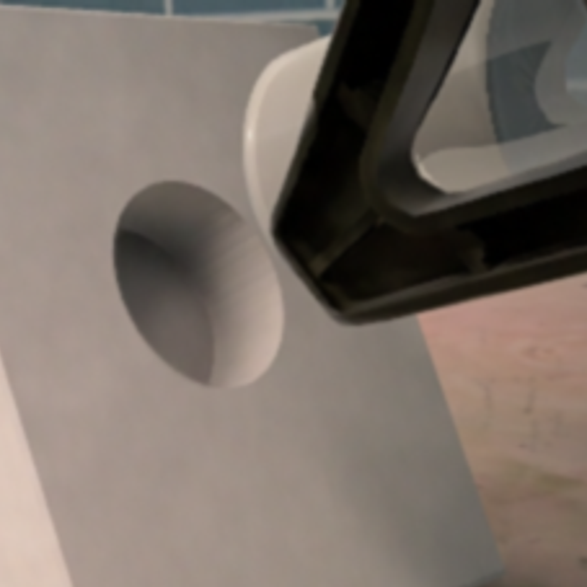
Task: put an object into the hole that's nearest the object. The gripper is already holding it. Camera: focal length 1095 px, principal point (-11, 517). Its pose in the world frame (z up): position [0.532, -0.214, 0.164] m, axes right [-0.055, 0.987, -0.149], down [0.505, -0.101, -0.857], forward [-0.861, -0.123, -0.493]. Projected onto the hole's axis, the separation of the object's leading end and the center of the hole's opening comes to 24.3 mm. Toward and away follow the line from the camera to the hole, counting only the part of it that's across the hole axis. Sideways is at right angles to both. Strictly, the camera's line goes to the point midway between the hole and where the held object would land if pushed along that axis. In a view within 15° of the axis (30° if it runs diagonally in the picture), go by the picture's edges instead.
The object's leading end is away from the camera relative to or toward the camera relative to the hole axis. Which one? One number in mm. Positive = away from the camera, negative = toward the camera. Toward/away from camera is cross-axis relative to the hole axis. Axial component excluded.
-2.6

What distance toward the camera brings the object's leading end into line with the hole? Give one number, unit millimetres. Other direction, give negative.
-2.6

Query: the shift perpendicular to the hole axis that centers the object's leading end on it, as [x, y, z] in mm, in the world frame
[-0.8, 3.4, -3.1]

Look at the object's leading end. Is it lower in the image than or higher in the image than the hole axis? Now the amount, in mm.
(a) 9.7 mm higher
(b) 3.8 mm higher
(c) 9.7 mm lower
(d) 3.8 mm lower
b

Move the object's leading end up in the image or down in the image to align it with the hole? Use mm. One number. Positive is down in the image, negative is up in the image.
3.8

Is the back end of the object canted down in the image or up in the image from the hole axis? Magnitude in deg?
Down, 14°

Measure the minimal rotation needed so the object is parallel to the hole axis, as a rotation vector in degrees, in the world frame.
[10, -9, 1]

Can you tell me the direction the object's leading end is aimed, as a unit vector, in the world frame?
[-0.65, -0.69, -0.32]
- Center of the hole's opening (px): (202, 283)
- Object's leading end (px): (319, 171)
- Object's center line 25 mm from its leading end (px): (550, 98)
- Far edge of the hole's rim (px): (262, 244)
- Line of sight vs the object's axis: 56°
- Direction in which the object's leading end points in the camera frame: [-0.60, 0.01, 0.80]
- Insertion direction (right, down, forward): [-0.51, 0.23, 0.83]
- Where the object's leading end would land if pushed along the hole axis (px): (175, 264)
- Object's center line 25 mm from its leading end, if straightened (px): (529, 35)
